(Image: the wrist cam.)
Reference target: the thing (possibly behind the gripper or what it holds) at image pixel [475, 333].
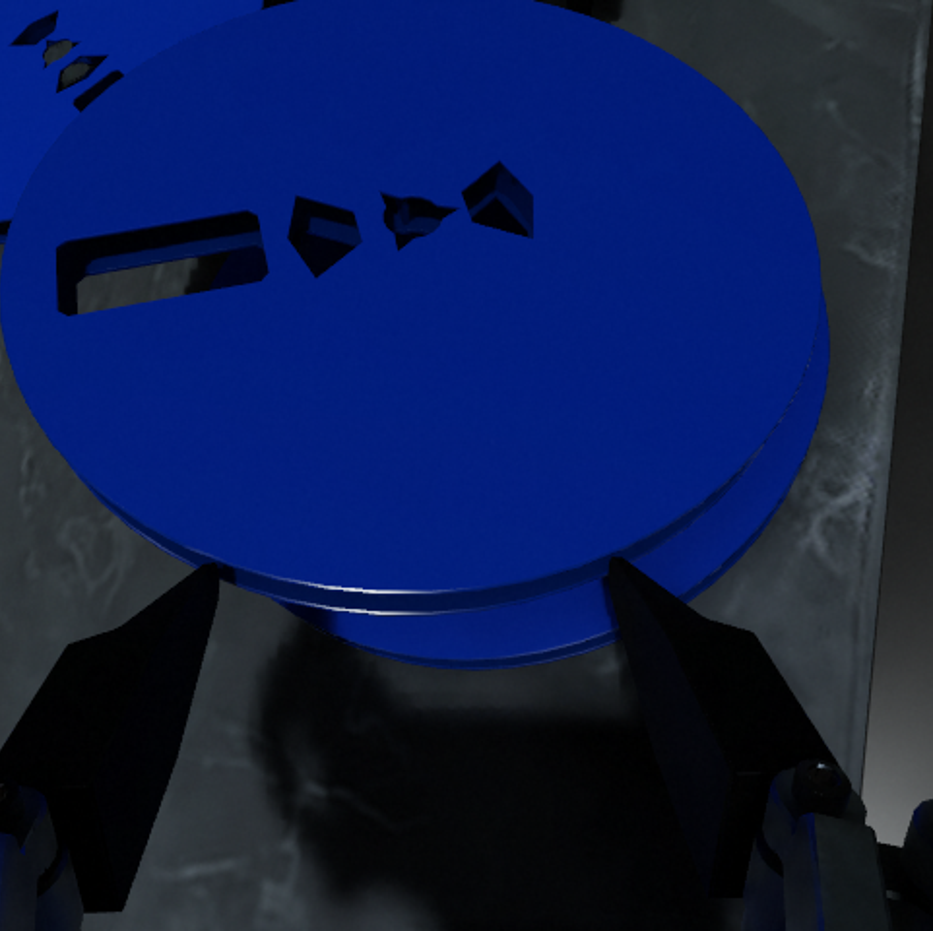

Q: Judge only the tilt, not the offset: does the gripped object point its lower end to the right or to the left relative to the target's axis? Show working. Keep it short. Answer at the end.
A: Lower end at (413,254)
10 mm back along its center line: (413,221)
If it were straight, that would be at (402,224)
The difference has a component of 10.5 px to the right
At about 4.46 px/mm, that's 10.5 / 4.46 = 2.4 mm
Its top leans asin(2.4 / 10) = 14° that way, so its lower end points to the left
Answer: left
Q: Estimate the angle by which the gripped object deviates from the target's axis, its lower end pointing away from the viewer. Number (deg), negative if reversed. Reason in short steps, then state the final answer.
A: Lower end at (413,254)
10 mm back along its center line: (413,221)
If it were straight, that would be at (402,224)
The difference has a component of 0.4 px away from the viewer
At about 3.31 px/mm, that's 0.4 / 3.31 = 0.1 mm
Its top leans asin(0.1 / 10) = 1° that way, so its lower end points toward the viewer
Answer: -1
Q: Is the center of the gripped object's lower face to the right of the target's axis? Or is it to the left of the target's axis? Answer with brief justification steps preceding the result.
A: Lower end at (413,254), target at (475,333)
Gap along the axis ≈ 36.7 mm
Pushed straight on, it lands at (446,341)
Its miss has a component of 29.8 px to the left
Scale that way ≈ 3.65 px/mm
Offset = 29.8 / 3.65 = 8.2 mm
Answer: left
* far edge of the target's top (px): (399,122)
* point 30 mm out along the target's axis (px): (453,263)
